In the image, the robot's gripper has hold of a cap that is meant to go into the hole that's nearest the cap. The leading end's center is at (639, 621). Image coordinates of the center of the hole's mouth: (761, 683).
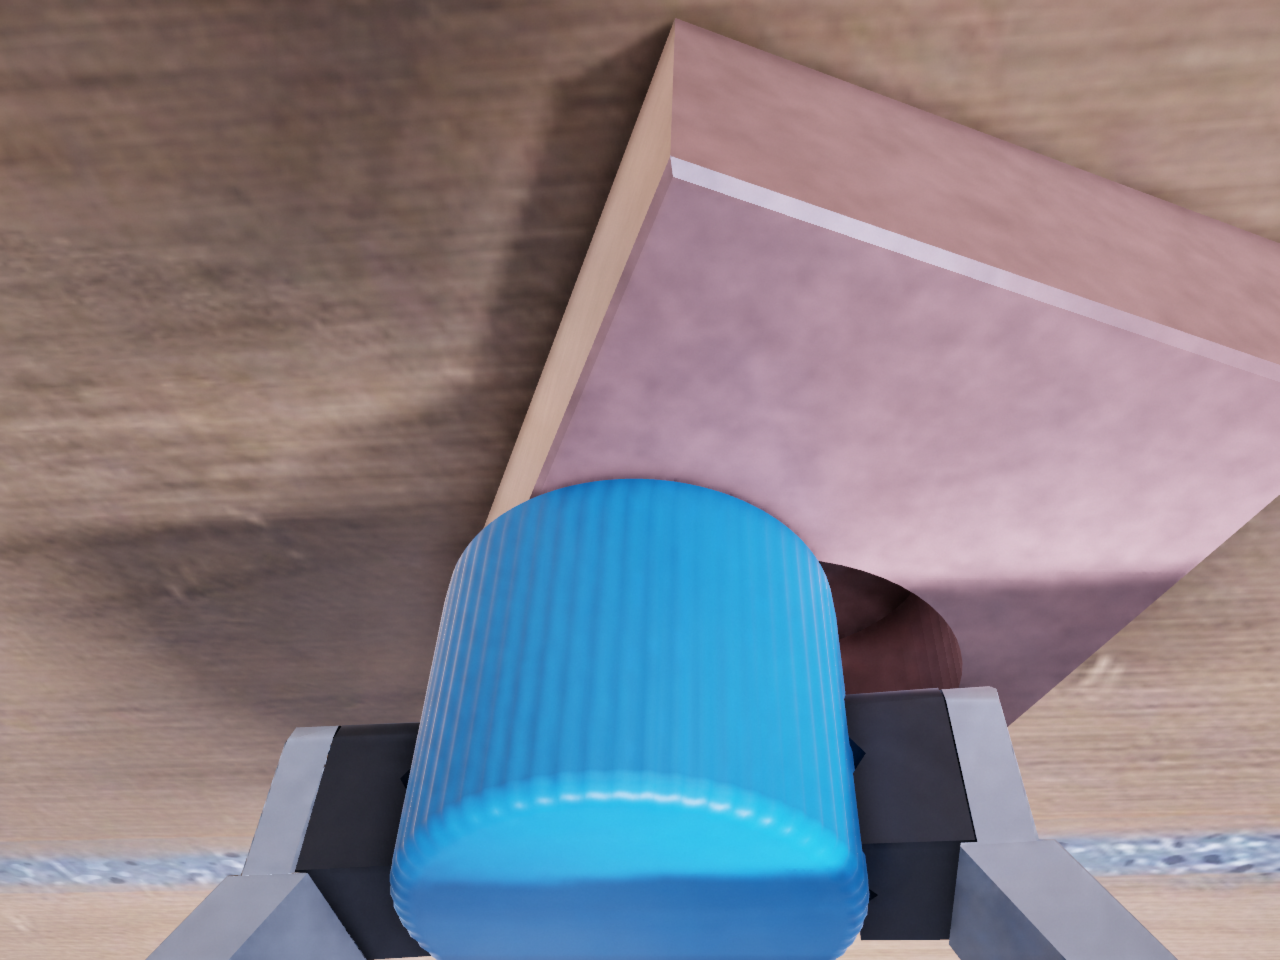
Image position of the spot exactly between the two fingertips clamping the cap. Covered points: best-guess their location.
(643, 731)

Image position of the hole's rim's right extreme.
(959, 684)

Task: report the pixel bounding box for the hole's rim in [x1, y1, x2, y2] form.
[566, 557, 962, 779]

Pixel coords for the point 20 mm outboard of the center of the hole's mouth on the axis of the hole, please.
(768, 843)

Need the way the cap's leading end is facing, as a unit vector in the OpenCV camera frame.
[0.03, -0.67, 0.74]

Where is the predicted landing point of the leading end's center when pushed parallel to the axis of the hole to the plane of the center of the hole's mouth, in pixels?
(640, 607)

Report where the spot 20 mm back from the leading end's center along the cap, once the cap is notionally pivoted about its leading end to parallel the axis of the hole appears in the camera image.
(631, 791)

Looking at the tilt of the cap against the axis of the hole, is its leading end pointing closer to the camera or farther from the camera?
farther

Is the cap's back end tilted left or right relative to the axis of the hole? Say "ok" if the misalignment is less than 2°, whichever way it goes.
ok

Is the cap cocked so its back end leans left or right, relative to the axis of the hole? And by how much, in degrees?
1° right

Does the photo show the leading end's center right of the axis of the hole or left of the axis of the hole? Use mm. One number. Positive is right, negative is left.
-13.7

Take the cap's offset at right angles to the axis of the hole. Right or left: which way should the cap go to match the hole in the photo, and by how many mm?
Right, 13.7 mm

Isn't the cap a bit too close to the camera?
Yes

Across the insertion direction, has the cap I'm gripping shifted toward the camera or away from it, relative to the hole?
It has shifted toward the camera.
